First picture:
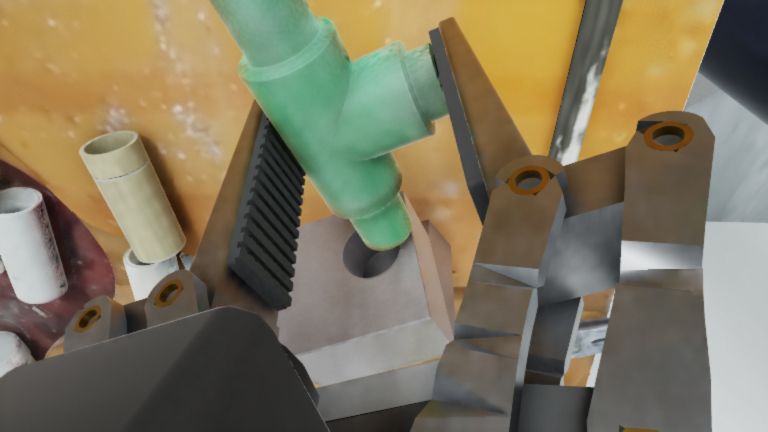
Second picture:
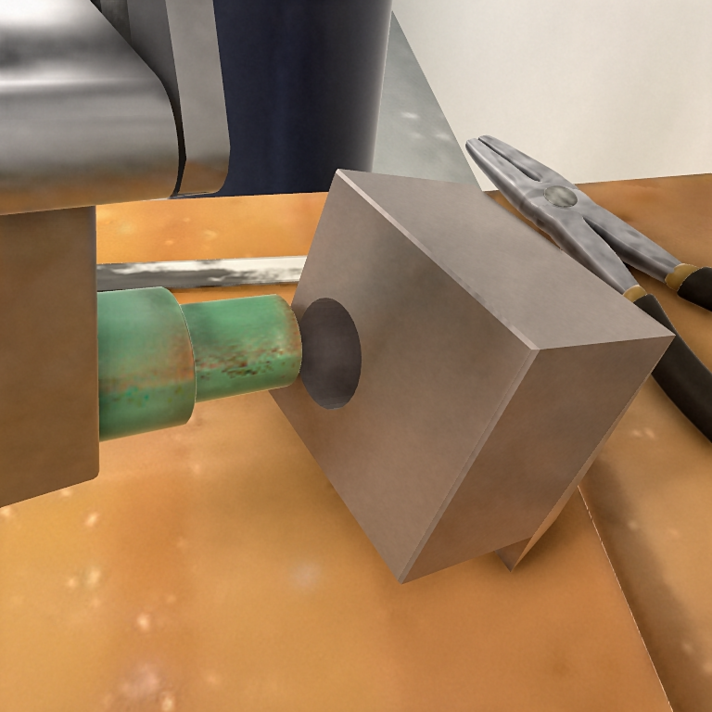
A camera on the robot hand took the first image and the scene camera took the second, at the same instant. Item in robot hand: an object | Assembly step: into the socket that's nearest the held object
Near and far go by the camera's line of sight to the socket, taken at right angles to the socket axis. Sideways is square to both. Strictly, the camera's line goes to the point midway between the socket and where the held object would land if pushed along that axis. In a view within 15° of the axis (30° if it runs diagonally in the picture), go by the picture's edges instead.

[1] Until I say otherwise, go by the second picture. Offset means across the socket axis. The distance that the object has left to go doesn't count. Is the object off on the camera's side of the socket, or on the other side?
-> the other side
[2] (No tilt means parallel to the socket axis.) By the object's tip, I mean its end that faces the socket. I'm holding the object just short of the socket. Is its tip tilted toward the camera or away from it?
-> Toward the camera.
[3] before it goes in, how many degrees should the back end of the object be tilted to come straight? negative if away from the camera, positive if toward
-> +5°
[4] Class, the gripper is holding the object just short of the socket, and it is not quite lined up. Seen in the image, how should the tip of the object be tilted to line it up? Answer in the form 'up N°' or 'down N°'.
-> down 4°
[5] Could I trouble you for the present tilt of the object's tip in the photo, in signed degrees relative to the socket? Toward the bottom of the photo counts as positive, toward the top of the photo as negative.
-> -4°
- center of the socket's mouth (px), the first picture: (370, 249)
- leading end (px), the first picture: (387, 229)
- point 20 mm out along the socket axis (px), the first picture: (350, 223)
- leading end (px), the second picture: (281, 340)
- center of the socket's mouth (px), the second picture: (326, 353)
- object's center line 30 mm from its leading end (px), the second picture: (141, 361)
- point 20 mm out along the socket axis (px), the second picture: (241, 361)
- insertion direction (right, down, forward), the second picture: [0.79, -0.07, 0.61]
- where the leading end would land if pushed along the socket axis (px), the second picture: (302, 338)
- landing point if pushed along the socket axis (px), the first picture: (392, 236)
